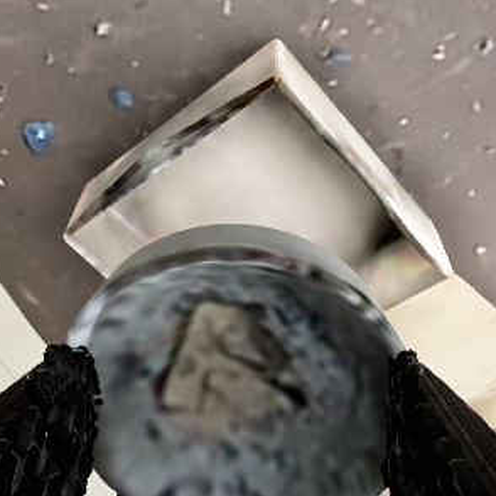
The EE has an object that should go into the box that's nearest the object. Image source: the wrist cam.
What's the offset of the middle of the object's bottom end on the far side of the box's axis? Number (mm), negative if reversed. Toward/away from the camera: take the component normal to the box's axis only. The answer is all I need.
3.6
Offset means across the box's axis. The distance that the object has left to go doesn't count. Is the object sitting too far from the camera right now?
Yes
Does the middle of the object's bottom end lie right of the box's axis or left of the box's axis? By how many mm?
left, 3.0 mm
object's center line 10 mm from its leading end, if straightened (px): (233, 408)
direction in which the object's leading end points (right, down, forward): [0.07, -0.31, 0.95]
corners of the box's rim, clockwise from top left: (66, 237), (277, 83), (449, 279), (242, 386)
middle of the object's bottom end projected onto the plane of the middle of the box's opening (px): (241, 272)
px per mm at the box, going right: 5.4
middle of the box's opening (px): (257, 258)
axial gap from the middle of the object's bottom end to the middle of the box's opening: 20.4 mm
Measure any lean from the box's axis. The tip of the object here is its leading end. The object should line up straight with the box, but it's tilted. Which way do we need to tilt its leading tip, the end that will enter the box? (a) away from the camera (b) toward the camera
b
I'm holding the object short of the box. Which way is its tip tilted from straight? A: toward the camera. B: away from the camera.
B
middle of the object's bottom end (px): (236, 356)
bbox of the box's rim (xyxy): [66, 83, 449, 386]
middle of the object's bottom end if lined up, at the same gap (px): (255, 342)
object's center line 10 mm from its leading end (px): (233, 396)
